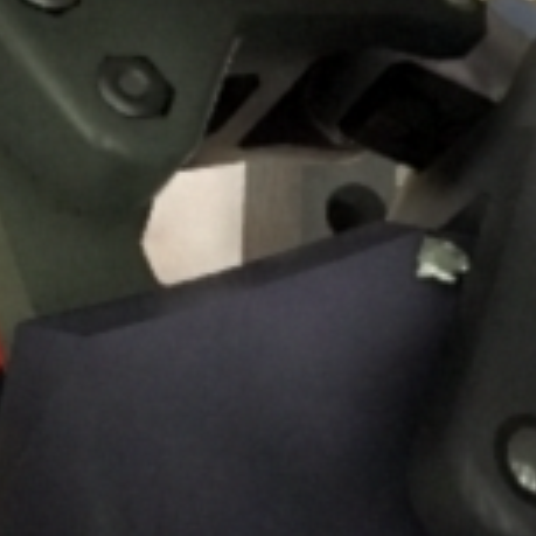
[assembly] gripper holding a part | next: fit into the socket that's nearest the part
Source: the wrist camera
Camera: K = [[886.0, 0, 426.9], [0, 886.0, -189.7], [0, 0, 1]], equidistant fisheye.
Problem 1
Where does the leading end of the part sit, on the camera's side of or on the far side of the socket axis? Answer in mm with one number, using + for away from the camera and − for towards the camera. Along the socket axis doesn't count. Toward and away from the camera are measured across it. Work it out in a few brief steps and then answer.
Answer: Leading end at (398, 185), socket at (357, 215)
Gap along the axis ≈ 18.9 mm
Pushed straight in, it lands at (360, 205)
Its miss has a component of 7.7 px away from the camera
Scale that way ≈ 3.85 px/mm
Offset = 7.7 / 3.85 = 2.0 mm
=> 2.0
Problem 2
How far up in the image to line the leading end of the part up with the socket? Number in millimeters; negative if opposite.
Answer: -1.8
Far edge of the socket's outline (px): (383, 201)
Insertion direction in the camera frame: [-0.48, 0.58, 0.66]
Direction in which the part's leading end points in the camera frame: [-0.48, 0.61, 0.63]
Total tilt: 2°
